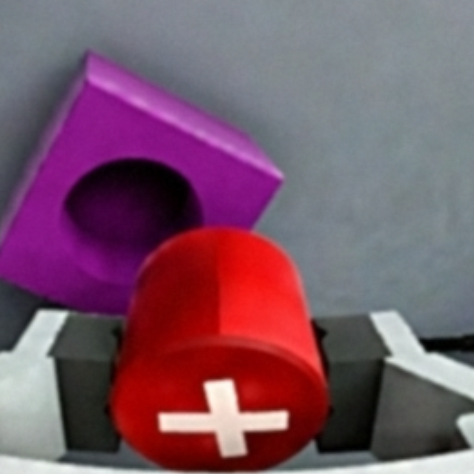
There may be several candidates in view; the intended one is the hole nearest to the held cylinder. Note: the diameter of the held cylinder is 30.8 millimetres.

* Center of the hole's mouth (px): x=131, y=225
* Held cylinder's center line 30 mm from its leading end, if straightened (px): x=264, y=413
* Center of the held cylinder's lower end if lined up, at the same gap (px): x=143, y=289
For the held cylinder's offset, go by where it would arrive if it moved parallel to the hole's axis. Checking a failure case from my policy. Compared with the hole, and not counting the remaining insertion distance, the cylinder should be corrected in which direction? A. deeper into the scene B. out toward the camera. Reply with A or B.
B
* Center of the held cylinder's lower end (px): x=217, y=297
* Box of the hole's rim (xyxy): [59, 158, 203, 284]
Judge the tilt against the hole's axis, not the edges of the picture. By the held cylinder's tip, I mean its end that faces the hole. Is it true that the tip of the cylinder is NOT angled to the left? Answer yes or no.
yes
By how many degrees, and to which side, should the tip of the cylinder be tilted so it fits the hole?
12° to the left
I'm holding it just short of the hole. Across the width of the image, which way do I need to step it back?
To the left.
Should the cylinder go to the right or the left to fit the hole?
It should go to the left.
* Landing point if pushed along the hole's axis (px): x=193, y=234
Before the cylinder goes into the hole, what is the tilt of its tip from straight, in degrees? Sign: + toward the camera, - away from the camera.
-3°
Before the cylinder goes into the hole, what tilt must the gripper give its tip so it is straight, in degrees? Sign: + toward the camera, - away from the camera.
+3°
